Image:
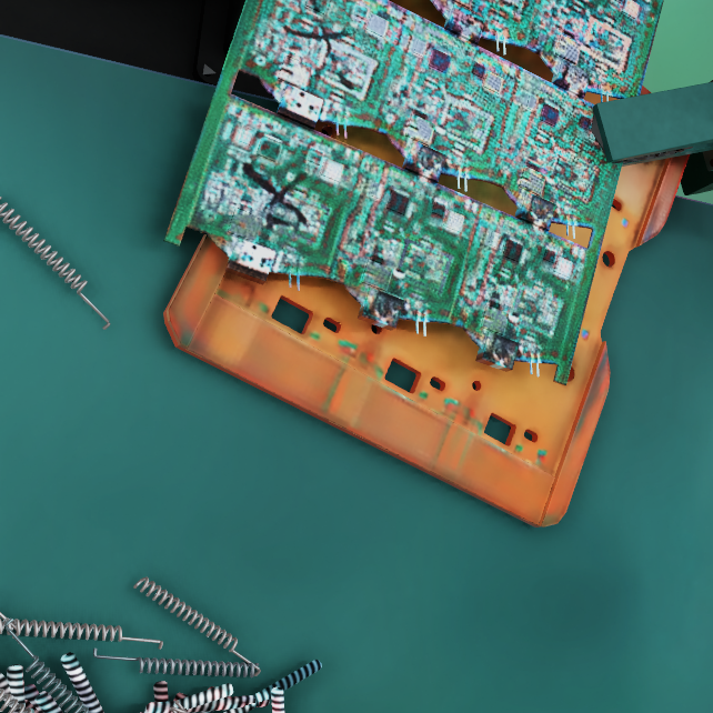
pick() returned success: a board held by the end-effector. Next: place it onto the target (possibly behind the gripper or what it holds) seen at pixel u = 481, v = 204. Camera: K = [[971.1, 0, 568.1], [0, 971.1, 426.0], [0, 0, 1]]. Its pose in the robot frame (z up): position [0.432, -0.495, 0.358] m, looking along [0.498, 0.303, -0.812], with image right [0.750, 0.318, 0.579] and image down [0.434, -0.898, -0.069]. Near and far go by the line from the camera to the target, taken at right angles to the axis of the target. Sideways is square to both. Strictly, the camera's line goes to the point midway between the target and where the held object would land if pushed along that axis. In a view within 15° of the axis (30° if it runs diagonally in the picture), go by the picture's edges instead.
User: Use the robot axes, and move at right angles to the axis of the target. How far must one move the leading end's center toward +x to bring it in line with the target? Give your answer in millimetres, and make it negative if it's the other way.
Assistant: 29.8
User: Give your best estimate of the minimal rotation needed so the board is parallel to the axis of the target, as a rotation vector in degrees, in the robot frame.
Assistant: [-5, 8, 0]
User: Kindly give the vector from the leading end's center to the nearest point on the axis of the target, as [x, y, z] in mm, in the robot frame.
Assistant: [29.8, -7.9, 0.0]
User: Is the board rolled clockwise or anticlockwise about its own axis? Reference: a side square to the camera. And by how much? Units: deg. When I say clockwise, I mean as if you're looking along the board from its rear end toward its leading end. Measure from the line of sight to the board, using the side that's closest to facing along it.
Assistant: 27° anticlockwise
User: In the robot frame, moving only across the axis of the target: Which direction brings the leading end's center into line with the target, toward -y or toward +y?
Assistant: -y
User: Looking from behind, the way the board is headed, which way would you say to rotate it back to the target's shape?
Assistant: Clockwise.
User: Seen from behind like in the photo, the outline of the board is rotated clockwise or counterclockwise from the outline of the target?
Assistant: counterclockwise
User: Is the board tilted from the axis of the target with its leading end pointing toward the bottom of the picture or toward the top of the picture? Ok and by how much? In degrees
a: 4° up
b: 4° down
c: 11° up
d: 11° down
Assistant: b
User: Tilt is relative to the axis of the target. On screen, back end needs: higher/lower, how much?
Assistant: Lower, 4°
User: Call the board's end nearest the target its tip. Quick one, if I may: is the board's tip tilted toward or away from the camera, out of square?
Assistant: Away
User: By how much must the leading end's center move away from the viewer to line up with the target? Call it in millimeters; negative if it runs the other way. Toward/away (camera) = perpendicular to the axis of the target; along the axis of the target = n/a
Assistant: 8.6
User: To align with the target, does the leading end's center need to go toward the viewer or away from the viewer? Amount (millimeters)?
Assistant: 8.6 mm away
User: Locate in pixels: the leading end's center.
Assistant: [452, 135]
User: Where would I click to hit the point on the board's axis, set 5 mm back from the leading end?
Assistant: [456, 131]
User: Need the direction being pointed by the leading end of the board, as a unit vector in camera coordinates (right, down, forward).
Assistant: [-0.45, 0.05, 0.89]
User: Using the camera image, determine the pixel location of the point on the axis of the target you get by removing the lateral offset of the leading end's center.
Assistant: [504, 192]
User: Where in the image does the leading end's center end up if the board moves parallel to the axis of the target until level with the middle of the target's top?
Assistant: [430, 149]
